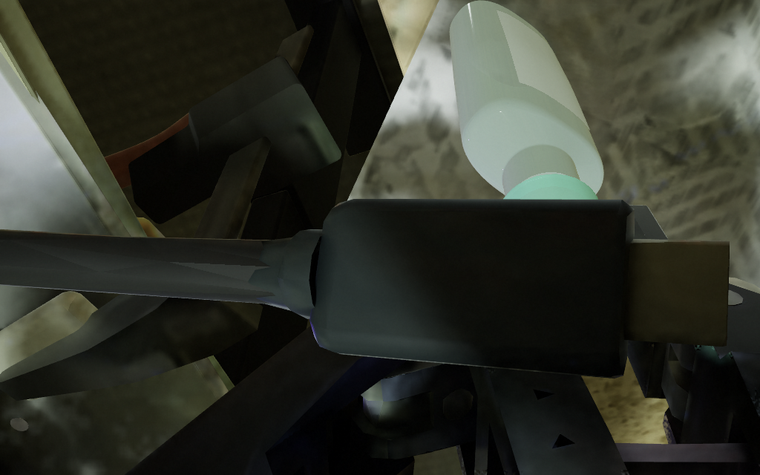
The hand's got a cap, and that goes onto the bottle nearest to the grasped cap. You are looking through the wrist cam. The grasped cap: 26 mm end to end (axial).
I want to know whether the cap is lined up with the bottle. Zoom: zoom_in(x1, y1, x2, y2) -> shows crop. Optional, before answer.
zoom_in(470, 80, 670, 280)
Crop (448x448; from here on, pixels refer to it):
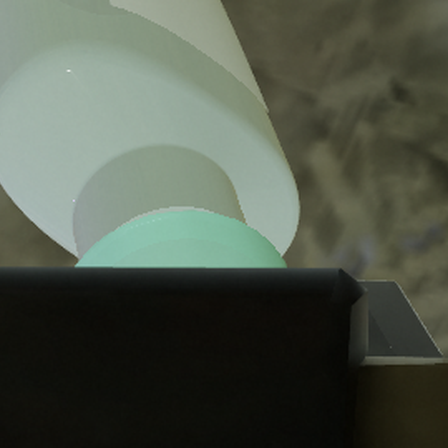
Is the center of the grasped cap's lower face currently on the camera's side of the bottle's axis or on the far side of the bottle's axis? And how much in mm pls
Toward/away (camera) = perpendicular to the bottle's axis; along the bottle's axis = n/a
2.9 mm to the camera's side
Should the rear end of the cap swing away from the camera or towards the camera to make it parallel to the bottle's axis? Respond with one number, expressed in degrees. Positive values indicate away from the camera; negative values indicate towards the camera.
-1
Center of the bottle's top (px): (172,282)
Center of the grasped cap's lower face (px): (174,309)
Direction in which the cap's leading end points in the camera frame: [0.01, -0.57, 0.82]
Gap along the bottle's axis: 9.2 mm
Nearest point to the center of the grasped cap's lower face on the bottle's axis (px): (186,332)
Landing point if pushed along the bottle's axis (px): (160,260)
